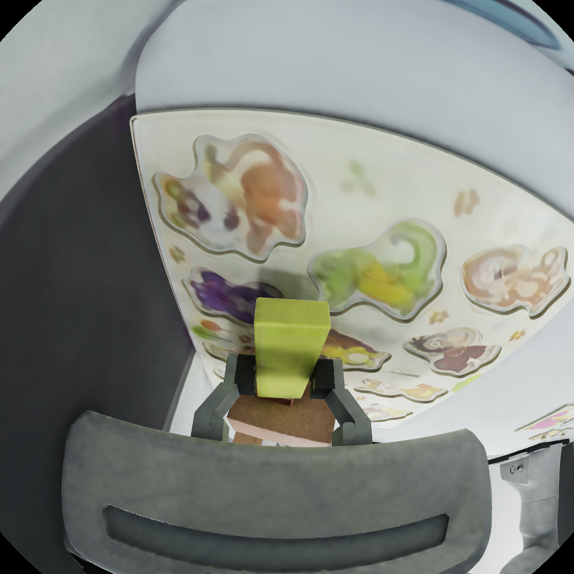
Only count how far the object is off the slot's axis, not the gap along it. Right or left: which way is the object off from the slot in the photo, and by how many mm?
Right, 4.2 mm
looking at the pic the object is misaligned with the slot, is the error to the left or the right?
to the right
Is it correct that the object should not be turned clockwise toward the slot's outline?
No
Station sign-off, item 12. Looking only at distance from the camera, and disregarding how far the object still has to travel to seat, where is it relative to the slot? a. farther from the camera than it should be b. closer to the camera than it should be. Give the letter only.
a
